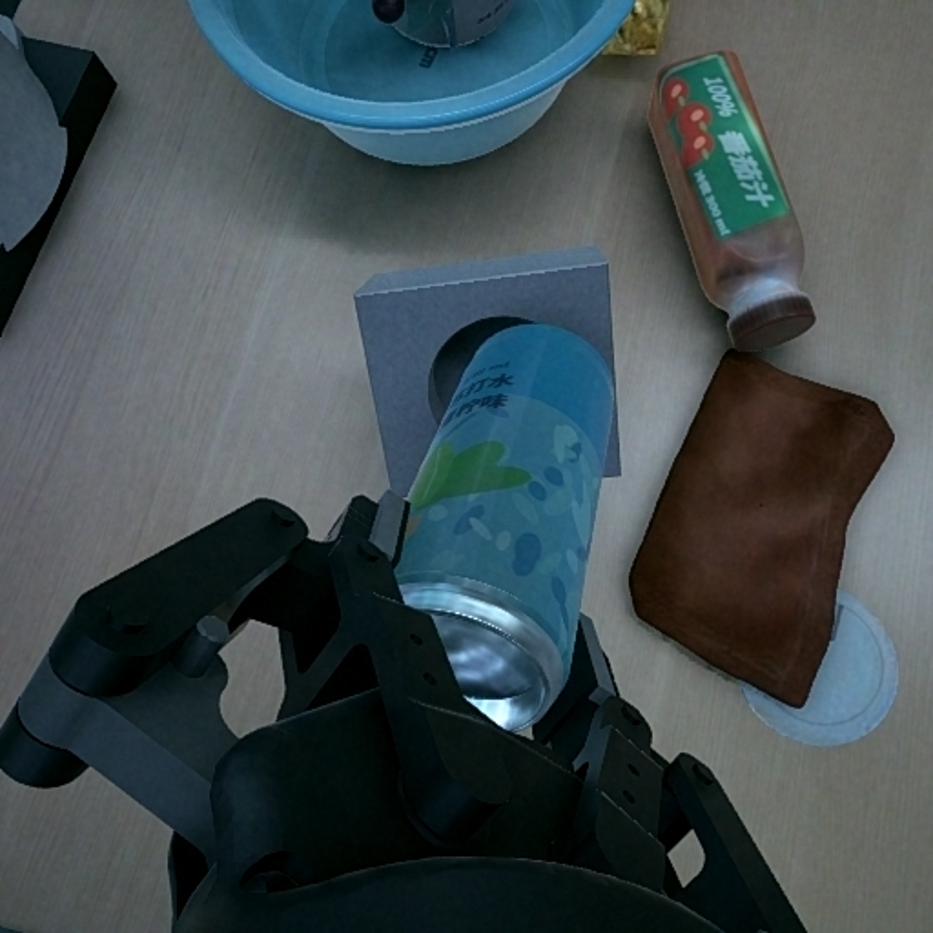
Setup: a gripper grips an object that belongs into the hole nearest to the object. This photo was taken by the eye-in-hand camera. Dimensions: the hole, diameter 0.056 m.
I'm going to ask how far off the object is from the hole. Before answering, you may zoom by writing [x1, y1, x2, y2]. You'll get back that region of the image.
[270, 170, 840, 740]
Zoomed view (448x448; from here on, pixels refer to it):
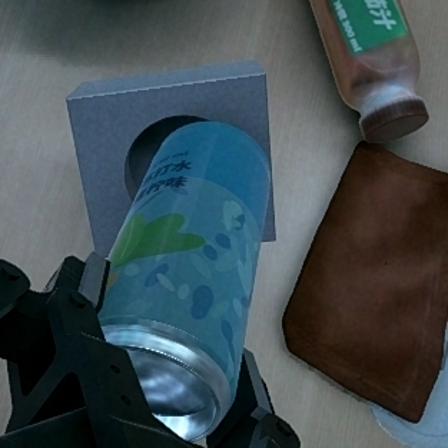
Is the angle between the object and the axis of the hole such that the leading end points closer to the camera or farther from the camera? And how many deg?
Closer, 16 degrees
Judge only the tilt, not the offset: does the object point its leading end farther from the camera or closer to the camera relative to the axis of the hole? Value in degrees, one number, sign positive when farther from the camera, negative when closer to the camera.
-16
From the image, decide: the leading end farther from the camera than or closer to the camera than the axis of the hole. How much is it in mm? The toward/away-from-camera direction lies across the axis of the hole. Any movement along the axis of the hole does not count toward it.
Closer, 5 mm
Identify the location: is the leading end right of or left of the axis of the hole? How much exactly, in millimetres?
Right, 13 mm
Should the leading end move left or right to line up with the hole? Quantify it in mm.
Left, 13 mm
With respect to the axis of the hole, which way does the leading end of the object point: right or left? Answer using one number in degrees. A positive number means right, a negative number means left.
+11
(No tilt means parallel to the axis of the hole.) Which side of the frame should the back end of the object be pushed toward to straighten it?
Right
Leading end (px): (211, 172)
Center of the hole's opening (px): (183, 174)
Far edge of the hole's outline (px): (185, 229)
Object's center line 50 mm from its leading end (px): (189, 245)
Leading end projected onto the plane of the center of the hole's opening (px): (210, 163)
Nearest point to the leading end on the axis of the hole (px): (183, 185)
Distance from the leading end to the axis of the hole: 14 mm
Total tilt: 19 degrees
